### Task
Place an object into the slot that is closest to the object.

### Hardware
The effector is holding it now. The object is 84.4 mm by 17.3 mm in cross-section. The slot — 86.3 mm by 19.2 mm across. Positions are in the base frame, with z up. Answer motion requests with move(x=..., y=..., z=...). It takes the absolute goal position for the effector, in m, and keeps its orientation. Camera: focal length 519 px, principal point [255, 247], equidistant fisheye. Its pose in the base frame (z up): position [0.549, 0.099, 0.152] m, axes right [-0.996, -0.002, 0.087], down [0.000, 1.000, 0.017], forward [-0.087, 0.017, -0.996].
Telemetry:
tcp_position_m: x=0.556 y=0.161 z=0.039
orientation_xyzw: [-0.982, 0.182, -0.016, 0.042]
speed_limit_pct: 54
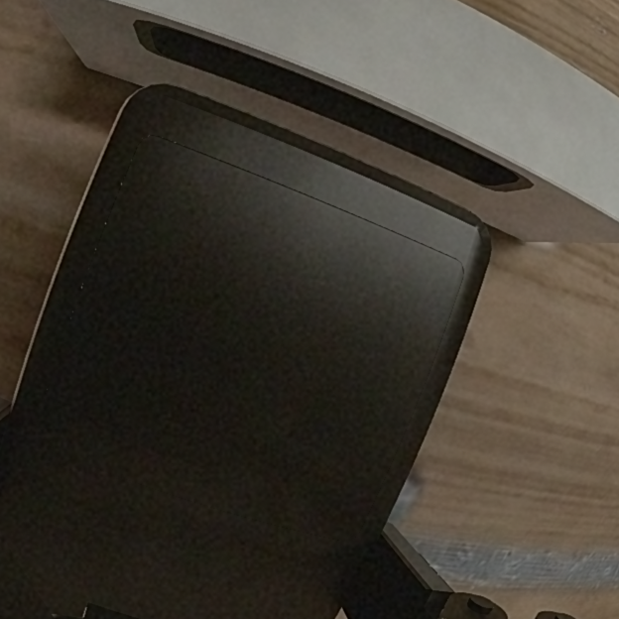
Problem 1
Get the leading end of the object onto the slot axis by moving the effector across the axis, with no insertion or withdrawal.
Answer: move(x=0.556, y=0.161, z=0.039)
